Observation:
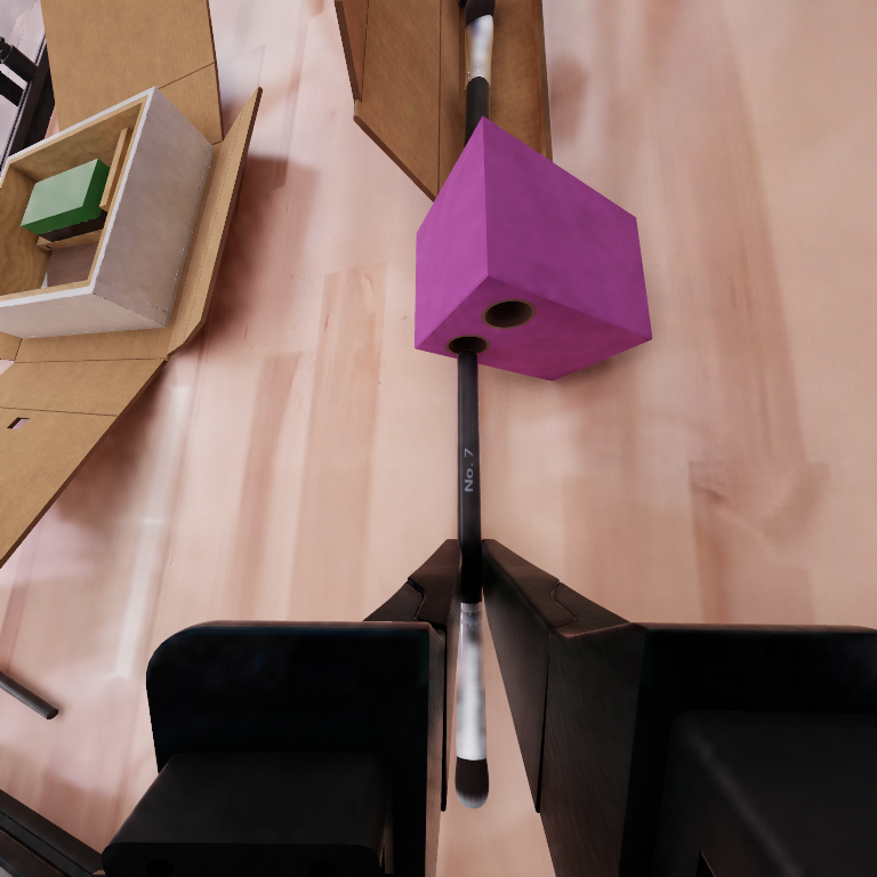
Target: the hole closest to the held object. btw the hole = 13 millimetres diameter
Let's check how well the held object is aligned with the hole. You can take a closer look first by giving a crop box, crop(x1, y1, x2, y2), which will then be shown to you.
crop(410, 310, 530, 430)
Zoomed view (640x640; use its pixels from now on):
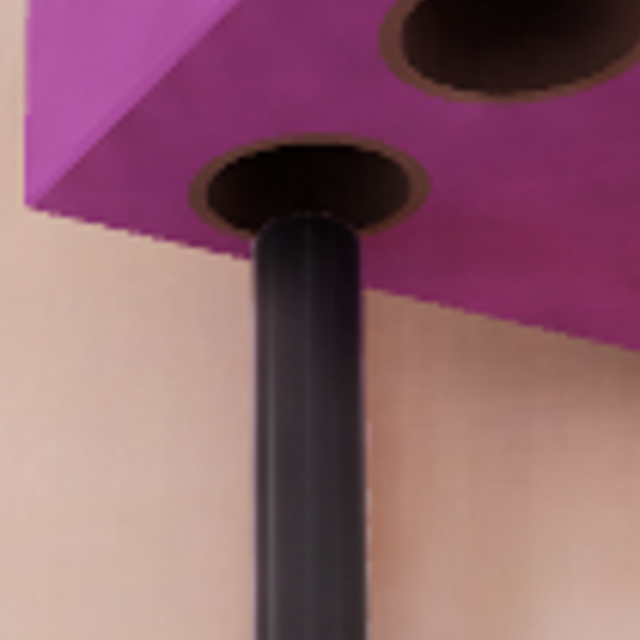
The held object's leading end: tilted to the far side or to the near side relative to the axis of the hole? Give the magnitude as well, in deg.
near side, 2 degrees
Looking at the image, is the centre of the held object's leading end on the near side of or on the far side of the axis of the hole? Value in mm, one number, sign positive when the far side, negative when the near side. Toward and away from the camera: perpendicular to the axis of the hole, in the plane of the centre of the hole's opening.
3.2
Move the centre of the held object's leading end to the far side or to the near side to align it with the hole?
near side
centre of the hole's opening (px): (308, 193)
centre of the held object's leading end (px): (306, 219)
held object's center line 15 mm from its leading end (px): (308, 440)
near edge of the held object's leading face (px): (305, 197)
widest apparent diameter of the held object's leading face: 105 px
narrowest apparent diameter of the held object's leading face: 43 px
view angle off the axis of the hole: 63 degrees
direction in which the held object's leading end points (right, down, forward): [0.00, -0.99, 0.16]
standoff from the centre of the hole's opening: 0.2 mm
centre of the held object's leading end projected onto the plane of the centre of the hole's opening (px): (306, 216)
